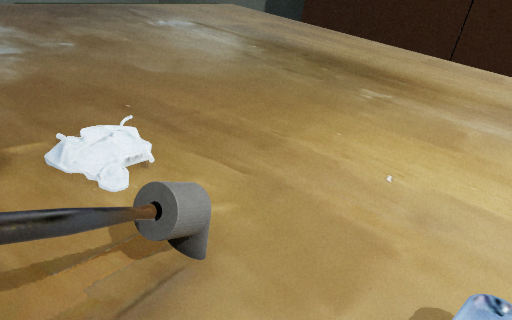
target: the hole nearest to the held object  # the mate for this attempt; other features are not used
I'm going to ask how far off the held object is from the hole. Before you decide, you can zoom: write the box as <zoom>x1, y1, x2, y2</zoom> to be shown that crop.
<zoom>80, 120, 230, 270</zoom>
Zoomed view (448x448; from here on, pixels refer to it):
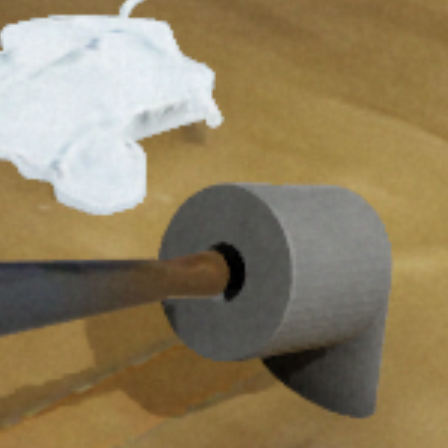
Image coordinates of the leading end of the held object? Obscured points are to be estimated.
[211, 273]
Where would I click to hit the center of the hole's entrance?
[222, 272]
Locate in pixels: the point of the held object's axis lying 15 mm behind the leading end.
[102, 285]
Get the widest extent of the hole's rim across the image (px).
61
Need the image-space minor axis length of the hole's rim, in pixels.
46
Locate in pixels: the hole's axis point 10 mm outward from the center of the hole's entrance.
[158, 277]
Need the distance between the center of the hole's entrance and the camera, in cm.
14.3 cm
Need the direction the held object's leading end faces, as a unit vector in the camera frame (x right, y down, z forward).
[0.47, 0.04, 0.88]
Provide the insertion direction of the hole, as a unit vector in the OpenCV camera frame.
[0.46, 0.06, 0.88]
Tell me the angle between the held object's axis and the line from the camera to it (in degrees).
43
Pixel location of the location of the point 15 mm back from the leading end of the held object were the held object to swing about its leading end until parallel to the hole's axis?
[103, 282]
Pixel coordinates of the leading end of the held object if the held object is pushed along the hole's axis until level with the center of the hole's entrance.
[254, 270]
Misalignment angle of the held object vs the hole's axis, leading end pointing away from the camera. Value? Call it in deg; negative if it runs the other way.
-1
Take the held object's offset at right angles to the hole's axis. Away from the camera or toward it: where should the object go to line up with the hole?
Away from it
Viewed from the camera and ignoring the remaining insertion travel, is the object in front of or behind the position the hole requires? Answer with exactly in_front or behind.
in_front
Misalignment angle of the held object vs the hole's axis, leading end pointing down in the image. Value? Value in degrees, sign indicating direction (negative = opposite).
-1
